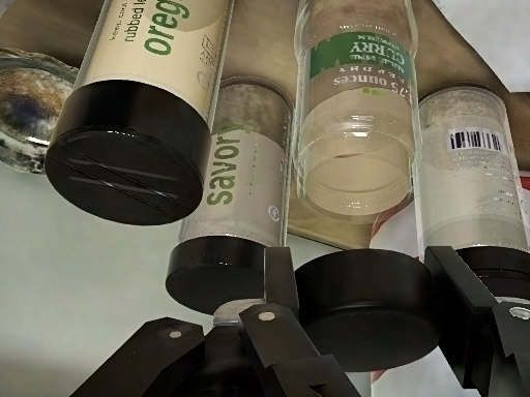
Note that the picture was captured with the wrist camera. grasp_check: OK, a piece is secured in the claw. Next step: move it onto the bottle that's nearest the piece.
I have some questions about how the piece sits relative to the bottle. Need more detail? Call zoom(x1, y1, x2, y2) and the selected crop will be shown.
zoom(190, 67, 520, 397)
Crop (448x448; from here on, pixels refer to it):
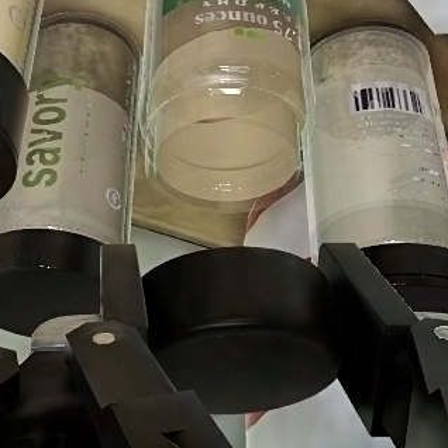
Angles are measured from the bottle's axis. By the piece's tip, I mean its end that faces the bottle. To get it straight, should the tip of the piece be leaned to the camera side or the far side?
Lean it 2.5° to the camera side.
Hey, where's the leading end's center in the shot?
(227, 299)
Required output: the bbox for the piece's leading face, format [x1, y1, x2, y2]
[128, 245, 329, 344]
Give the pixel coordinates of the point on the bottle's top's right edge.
(311, 168)
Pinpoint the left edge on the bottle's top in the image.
(144, 170)
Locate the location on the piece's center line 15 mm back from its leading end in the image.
(235, 367)
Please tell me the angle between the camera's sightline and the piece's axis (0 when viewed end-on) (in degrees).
60.7 degrees
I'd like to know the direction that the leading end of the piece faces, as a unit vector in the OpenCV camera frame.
[0.00, -0.79, 0.62]
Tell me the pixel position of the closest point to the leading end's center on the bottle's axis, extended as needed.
(227, 300)
